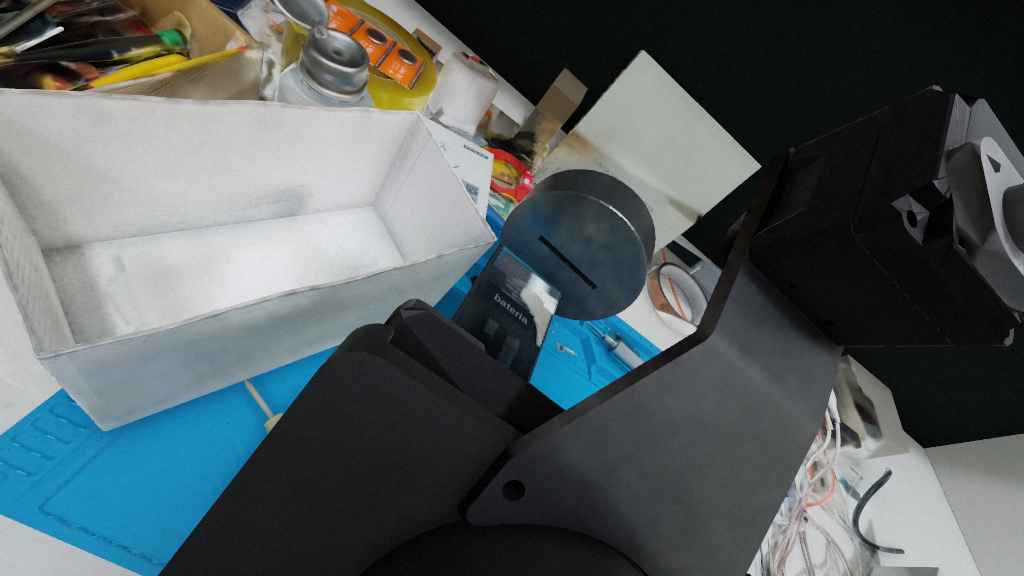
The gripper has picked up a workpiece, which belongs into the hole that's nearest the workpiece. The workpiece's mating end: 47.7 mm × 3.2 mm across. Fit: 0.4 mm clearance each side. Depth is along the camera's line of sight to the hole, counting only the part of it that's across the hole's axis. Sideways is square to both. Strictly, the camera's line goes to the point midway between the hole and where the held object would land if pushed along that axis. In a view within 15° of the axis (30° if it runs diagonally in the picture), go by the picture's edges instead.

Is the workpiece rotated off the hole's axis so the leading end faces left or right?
left

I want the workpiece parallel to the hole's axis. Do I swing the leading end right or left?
right

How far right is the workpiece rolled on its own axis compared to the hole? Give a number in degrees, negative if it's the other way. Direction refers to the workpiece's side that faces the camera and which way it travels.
1.4

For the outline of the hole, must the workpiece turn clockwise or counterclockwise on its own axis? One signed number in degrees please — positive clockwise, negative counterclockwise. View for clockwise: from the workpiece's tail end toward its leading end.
-1.4

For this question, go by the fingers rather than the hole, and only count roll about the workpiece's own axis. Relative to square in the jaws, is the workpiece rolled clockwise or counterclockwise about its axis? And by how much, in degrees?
counterclockwise, 0.3 deg

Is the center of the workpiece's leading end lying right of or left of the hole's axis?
left

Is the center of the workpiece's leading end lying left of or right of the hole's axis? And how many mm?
left, 17.1 mm

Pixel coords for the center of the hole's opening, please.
(568, 262)

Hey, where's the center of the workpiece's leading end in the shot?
(530, 269)

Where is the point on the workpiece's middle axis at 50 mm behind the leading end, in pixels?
(502, 327)

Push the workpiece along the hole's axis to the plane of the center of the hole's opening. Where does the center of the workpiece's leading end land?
(544, 249)
